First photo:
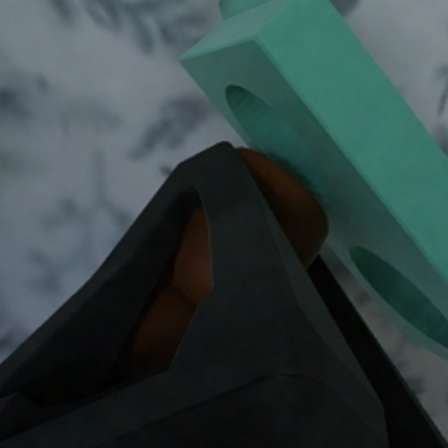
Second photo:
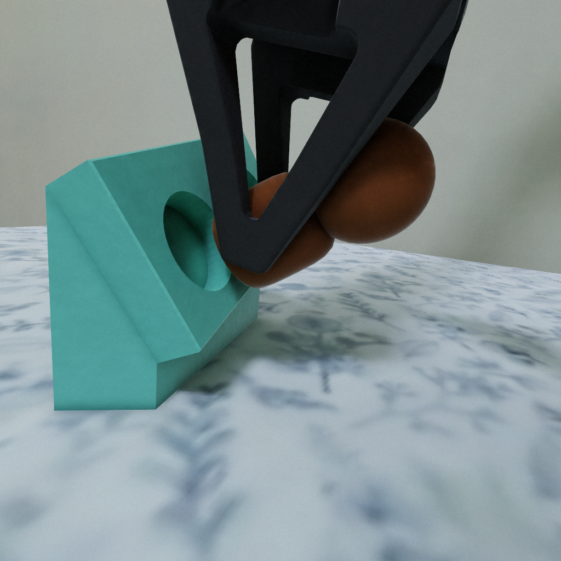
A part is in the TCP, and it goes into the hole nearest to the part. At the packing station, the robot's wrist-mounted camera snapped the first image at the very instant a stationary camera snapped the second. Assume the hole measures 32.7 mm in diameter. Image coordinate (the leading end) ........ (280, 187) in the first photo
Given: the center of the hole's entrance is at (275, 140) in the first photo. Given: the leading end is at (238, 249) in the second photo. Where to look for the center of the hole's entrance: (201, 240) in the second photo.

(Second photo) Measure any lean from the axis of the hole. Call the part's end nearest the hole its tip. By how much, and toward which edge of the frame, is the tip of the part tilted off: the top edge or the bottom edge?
5° toward the bottom edge

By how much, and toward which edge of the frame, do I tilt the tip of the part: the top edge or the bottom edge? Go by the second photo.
5° toward the top edge

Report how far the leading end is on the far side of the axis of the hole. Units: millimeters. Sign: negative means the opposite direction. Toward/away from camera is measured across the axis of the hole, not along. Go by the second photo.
13.5

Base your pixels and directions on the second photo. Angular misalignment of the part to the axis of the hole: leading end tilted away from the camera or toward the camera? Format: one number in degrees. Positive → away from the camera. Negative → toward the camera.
-3

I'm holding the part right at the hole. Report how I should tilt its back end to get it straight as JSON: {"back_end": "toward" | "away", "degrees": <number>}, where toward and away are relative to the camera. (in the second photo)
{"back_end": "toward", "degrees": 3}

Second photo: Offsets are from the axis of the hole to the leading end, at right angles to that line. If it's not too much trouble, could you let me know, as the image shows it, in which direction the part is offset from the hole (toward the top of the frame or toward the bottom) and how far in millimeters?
Toward the bottom of the frame, 6.9 mm

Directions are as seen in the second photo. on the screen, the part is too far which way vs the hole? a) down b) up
a
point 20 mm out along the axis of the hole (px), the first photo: (210, 205)
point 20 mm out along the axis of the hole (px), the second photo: (255, 218)
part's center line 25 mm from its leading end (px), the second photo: (301, 216)
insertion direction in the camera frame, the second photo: [-0.87, 0.28, 0.40]
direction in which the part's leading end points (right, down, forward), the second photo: [-0.85, 0.38, 0.36]
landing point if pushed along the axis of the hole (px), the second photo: (229, 252)
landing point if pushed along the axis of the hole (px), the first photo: (291, 176)

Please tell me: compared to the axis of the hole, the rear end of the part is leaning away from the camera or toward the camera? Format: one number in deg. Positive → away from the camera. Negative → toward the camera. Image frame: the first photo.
-3

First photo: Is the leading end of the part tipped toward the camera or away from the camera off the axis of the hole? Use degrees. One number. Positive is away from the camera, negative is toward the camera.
3
